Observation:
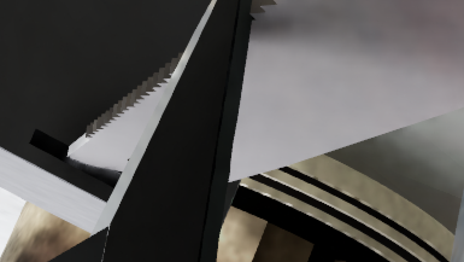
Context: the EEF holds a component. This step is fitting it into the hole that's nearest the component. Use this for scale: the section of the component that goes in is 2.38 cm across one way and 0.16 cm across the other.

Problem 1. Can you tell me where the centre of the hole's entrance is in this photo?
(100, 171)

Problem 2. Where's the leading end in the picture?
(137, 169)

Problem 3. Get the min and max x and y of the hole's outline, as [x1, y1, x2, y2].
[29, 128, 169, 213]

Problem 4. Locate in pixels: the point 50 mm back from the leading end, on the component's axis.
(214, 131)

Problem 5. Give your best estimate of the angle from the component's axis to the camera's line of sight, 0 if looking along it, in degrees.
11.9°

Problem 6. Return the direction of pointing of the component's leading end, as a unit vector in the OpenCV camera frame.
[-0.23, 0.15, 0.96]

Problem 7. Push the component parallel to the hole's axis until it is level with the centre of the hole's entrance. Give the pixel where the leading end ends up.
(125, 170)

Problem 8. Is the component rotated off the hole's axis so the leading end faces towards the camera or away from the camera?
Away

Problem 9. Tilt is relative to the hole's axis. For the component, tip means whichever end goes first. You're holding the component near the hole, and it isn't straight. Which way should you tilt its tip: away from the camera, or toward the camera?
toward

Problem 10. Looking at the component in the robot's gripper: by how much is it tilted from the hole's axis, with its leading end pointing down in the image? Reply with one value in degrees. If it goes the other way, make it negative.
4.0

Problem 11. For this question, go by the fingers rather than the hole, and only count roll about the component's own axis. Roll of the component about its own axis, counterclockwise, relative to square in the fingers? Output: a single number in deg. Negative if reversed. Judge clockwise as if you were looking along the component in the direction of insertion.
6.8

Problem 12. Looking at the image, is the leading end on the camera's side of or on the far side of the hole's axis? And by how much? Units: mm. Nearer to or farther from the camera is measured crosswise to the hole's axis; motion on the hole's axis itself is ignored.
Far side, 4.1 mm

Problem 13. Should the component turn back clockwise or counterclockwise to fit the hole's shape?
clockwise

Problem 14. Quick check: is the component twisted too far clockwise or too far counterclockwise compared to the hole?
counterclockwise
